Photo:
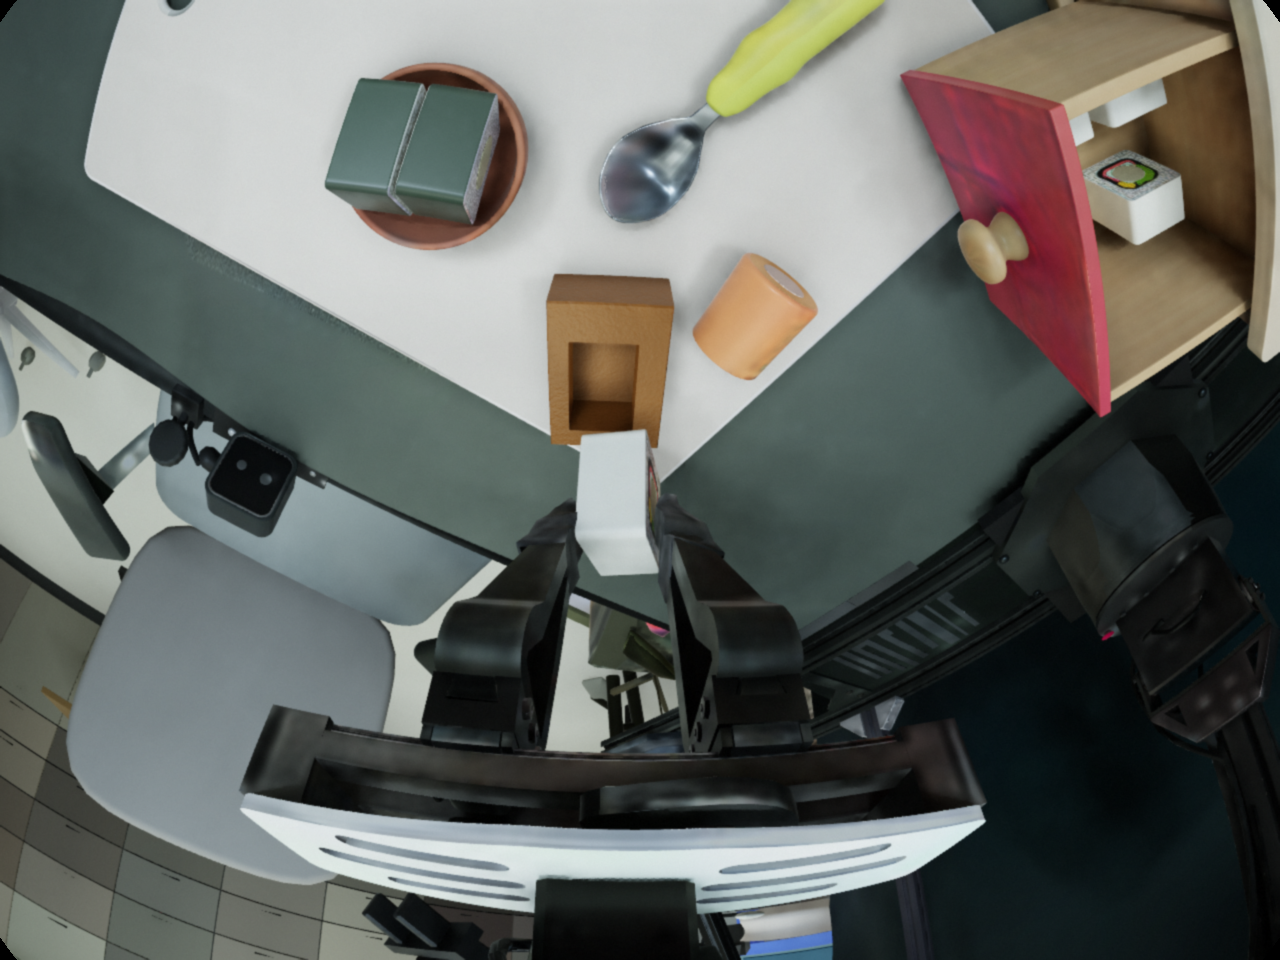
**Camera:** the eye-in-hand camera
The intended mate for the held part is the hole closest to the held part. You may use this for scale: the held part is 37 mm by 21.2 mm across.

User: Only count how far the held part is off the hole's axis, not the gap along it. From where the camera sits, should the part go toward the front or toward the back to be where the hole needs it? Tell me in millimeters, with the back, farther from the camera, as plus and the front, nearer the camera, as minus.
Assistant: -2.8 mm
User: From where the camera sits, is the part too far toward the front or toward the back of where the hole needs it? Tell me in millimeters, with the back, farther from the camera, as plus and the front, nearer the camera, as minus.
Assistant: +2.8 mm
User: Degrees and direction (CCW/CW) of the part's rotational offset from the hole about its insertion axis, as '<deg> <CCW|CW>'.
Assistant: 13 CCW
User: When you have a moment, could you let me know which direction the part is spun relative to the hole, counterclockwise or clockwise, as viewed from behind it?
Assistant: Counterclockwise
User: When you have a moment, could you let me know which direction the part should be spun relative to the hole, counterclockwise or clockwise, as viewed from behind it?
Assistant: Clockwise
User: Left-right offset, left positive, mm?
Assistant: -8.7 mm
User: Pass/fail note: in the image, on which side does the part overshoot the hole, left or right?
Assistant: Right
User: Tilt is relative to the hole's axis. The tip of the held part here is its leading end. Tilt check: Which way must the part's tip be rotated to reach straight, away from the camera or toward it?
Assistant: The tip must be rotated 17° away from the camera.
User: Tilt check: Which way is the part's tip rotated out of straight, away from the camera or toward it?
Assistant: The tip is rotated 17° toward the camera.
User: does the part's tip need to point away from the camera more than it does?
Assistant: yes
